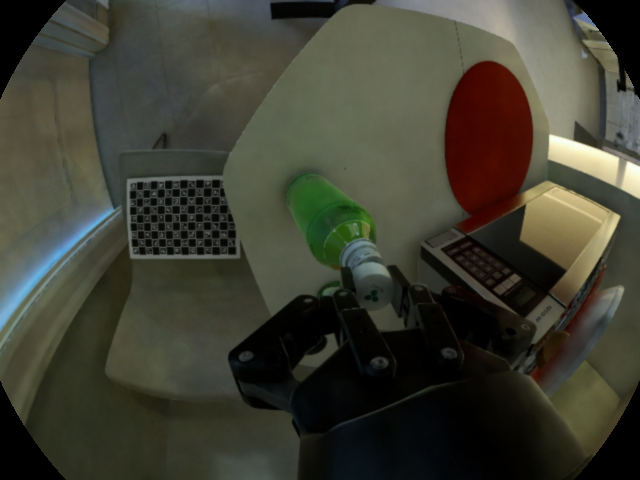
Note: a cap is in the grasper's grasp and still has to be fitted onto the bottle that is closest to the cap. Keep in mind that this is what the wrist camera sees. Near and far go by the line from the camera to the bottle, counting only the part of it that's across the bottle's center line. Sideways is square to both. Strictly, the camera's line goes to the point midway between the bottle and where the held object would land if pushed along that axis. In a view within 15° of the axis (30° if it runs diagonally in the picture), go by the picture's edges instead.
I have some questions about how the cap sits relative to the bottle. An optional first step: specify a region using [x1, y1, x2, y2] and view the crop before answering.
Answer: [310, 230, 410, 330]
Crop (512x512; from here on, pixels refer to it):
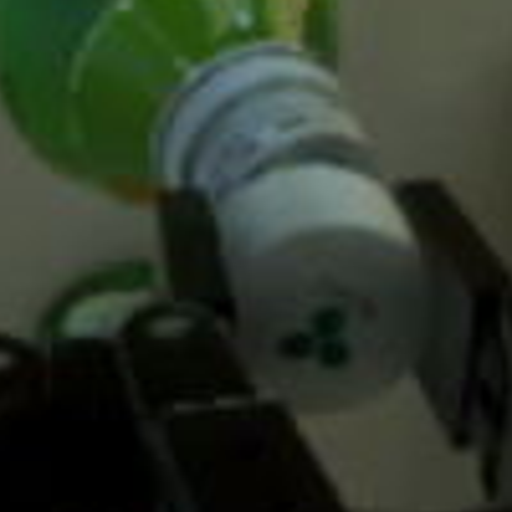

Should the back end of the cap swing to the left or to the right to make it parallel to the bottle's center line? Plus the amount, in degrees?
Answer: 9 deg right

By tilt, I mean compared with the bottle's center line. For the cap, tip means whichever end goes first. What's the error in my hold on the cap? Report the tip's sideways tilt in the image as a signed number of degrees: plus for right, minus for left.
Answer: 9°

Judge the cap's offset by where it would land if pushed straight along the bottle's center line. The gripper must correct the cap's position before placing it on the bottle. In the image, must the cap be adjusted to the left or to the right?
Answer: To the right

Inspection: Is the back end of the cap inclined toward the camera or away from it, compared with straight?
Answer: The back end is inclined 16° toward the camera.

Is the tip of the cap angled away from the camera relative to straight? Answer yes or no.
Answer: yes

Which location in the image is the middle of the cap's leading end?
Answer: (303, 259)

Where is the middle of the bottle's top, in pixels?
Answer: (306, 207)

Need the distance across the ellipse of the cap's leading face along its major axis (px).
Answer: 216

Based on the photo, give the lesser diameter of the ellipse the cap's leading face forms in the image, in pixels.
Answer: 184

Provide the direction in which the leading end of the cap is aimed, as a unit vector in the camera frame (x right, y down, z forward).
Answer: [0.02, -0.34, 0.94]

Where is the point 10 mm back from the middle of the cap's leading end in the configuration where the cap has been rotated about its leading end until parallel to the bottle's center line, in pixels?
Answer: (335, 303)

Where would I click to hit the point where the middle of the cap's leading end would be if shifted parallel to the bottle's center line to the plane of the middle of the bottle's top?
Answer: (275, 222)
